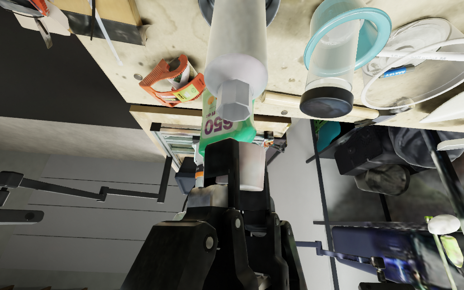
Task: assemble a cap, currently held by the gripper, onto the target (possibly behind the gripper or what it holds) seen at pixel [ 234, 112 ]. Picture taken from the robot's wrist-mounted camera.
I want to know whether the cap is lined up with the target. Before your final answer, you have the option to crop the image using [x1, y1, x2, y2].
[190, 80, 300, 190]
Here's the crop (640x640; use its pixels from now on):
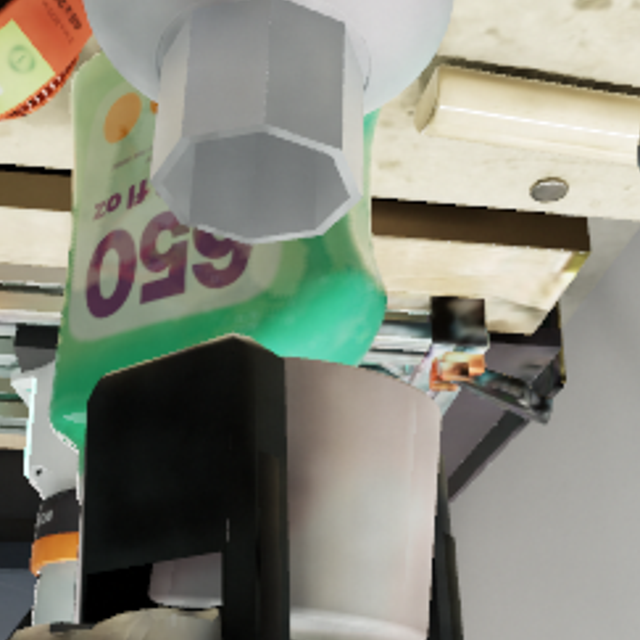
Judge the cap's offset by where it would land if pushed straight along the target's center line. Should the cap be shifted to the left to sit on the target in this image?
Yes
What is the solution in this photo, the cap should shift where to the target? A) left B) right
A
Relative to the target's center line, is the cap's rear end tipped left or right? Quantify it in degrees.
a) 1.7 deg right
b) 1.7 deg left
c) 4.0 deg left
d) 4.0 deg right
c
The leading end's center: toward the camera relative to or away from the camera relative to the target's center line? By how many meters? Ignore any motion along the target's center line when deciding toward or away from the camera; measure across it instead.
toward, 0.0003 m
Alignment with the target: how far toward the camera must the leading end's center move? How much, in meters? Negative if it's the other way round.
-0.0003
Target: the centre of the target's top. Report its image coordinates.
[256, 190]
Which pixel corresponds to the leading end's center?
[299, 402]
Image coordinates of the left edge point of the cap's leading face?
[161, 387]
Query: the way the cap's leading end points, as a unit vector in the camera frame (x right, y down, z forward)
[0.12, -0.94, 0.31]
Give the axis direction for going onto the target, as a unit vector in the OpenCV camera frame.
[0.05, -0.92, 0.39]
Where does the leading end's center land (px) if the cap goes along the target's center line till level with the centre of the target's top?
[305, 190]
